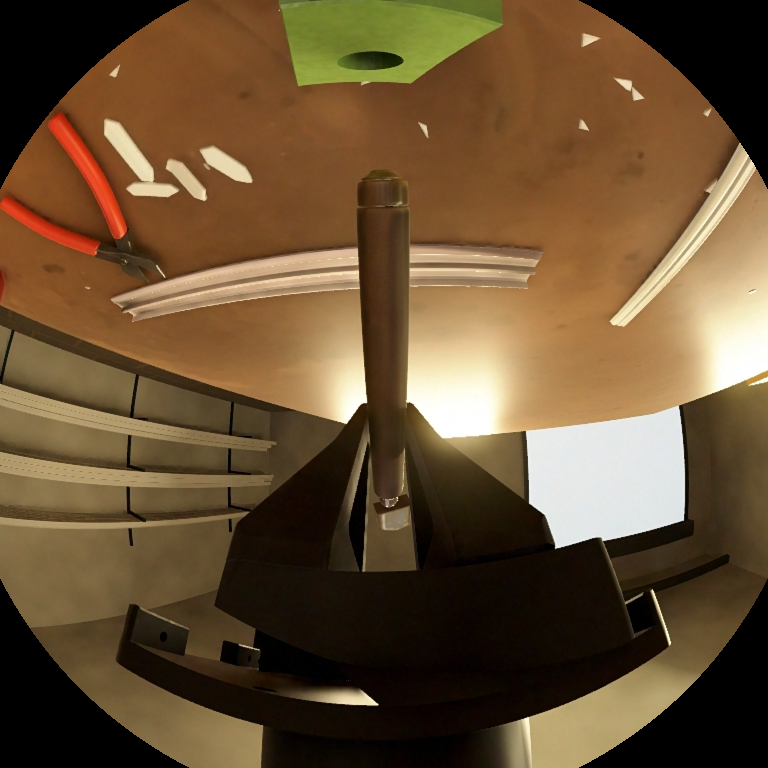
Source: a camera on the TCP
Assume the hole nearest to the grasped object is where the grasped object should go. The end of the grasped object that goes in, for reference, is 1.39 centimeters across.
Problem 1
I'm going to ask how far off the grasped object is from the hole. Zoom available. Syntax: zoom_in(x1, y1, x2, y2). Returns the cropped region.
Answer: zoom_in(210, 0, 550, 340)
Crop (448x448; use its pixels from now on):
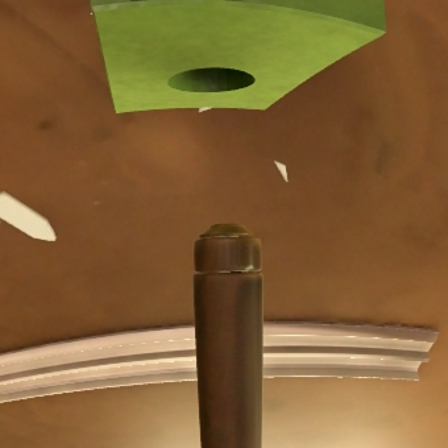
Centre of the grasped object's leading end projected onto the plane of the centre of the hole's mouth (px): (223, 86)
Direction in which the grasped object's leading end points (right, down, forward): [-0.02, -0.81, -0.58]
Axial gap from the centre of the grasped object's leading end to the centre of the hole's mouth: 30.4 mm
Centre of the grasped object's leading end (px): (226, 224)
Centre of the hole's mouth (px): (211, 81)
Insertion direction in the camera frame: [-0.02, -0.74, -0.67]
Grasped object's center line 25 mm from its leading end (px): (229, 341)
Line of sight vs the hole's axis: 69.9°
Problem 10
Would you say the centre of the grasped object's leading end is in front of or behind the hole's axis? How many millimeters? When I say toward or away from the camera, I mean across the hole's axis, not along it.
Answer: 3.8 mm behind
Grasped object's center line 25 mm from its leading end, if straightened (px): (229, 337)
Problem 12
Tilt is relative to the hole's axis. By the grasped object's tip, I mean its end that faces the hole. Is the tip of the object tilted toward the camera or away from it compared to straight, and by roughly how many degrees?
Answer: Away from the camera, 6.5°
